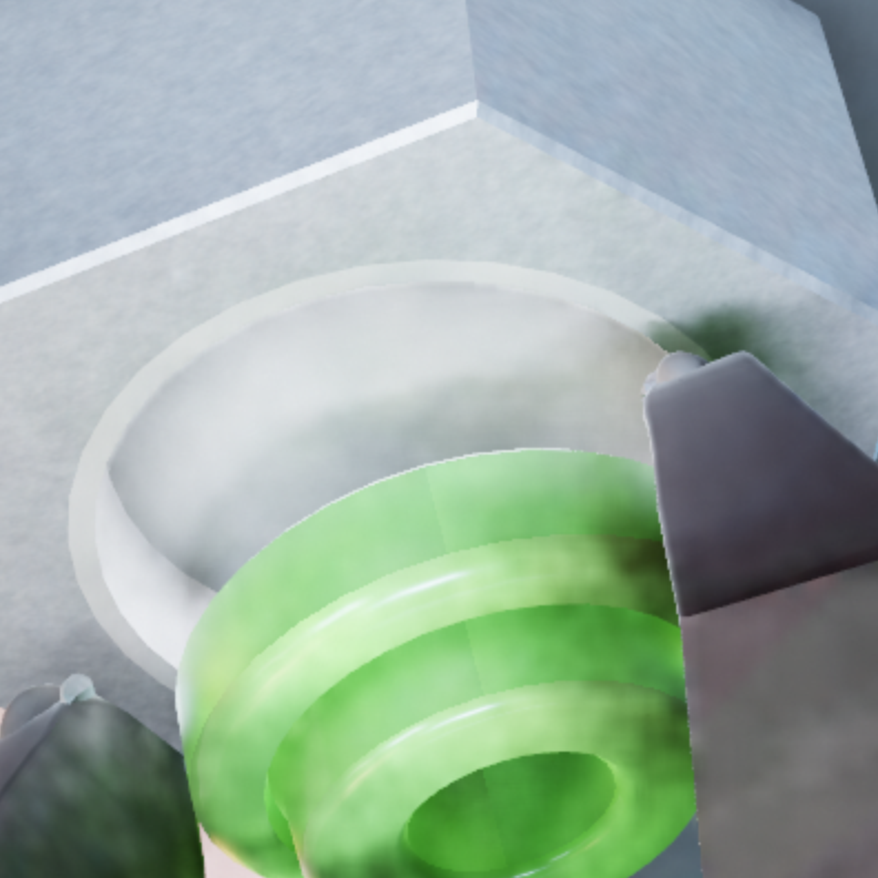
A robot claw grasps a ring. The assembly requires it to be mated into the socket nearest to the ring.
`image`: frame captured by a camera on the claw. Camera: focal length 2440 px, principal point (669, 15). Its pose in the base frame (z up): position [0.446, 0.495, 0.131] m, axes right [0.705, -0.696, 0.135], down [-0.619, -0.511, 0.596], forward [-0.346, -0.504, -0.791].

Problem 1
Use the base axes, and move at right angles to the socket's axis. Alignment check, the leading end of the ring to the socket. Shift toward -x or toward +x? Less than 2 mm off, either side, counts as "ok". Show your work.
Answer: Move to the right ≈ -2.0 mm, along [0.71, -0.71, 0.00]
Move away from the viewer ≈ -4.0 mm, along [-0.71, -0.71, 0.00]
x: -2.0 × 0.71 + -4.0 × -0.71 = 1.4 mm
Final answer: ok

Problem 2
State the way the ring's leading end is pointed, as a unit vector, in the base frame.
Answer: [-0.04, 0.17, -0.98]

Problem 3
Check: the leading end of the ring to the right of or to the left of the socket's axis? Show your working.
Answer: Leading end at (462, 629), socket at (420, 521)
Gap along the axis ≈ 5.1 mm
Pushed straight in, it lands at (457, 562)
Its miss has a component of 33.7 px to the right
Scale that way ≈ 16.66 px/mm
Offset = 33.7 / 16.66 = 2.0 mm
Final answer: right

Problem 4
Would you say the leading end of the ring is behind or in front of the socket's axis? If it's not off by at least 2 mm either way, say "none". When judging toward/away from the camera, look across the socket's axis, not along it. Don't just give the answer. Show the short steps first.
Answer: Leading end at (462, 629), socket at (420, 521)
Gap along the axis ≈ 5.1 mm
Pushed straight in, it lands at (457, 562)
Its miss has a component of 44.6 px away from the viewer
Scale that way ≈ 11.11 px/mm
Offset = 44.6 / 11.11 = 4.0 mm
Final answer: behind

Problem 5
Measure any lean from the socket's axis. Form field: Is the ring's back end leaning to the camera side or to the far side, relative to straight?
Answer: The back end leans 5° to the far side.

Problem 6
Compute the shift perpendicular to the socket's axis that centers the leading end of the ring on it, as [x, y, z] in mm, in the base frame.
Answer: [1.4, 4.3, 0.0]

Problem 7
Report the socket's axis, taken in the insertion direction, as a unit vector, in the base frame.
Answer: [0.00, 0.00, -1.00]

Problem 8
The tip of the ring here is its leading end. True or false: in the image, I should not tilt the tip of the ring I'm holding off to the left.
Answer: True

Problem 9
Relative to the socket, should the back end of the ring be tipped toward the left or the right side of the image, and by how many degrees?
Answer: Toward the left side, 8 degrees
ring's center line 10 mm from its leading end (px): (501, 776)
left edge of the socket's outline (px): (89, 554)
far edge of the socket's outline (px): (437, 724)
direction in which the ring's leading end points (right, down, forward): [-0.28, -0.65, 0.71]
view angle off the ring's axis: 57 degrees
